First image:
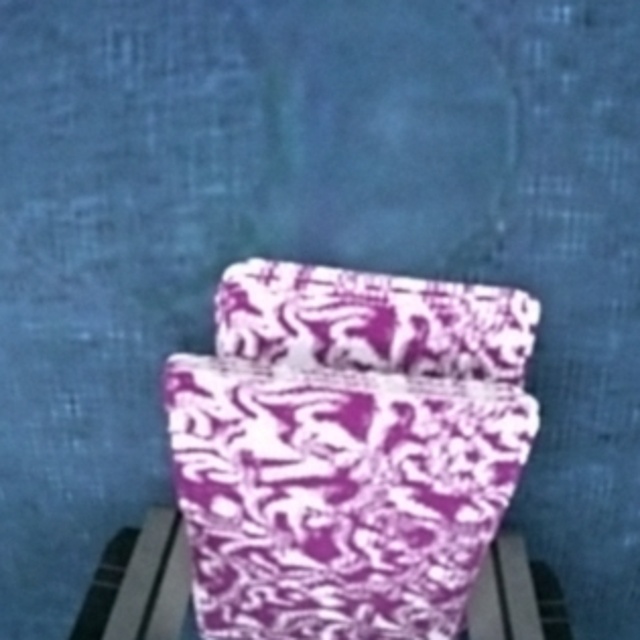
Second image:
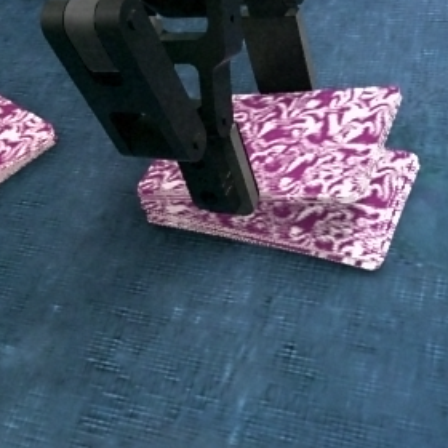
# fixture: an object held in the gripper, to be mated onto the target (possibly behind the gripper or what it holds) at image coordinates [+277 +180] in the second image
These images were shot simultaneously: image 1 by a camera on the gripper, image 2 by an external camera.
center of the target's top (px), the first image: x=359, y=492
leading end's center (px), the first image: x=333, y=538
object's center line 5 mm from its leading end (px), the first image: x=331, y=559
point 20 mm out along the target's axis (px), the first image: x=354, y=553
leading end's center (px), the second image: x=268, y=149
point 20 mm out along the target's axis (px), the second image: x=273, y=140
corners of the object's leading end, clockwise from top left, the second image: x=198, y=107, x=404, y=94, x=362, y=204, x=139, y=202
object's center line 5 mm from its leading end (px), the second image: x=264, y=139
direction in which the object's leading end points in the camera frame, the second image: [0.38, 0.73, 0.56]
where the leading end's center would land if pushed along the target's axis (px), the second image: x=270, y=171
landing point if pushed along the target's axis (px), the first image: x=337, y=506

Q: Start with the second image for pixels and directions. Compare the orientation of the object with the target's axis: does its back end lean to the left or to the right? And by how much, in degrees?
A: left, 14°

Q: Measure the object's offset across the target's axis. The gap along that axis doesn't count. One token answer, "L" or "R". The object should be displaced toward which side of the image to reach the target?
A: R

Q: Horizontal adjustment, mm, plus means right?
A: 2.1 mm

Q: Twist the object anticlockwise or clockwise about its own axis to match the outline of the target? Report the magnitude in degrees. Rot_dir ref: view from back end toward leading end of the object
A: 0°

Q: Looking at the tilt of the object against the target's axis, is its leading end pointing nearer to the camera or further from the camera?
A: nearer

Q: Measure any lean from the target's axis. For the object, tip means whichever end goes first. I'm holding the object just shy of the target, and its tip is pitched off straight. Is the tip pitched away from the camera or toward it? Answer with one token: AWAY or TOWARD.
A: TOWARD

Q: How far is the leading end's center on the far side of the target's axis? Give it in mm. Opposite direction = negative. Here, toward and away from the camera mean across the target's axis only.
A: 5.5

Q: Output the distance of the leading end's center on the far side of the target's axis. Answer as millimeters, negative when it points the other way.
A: 5.5
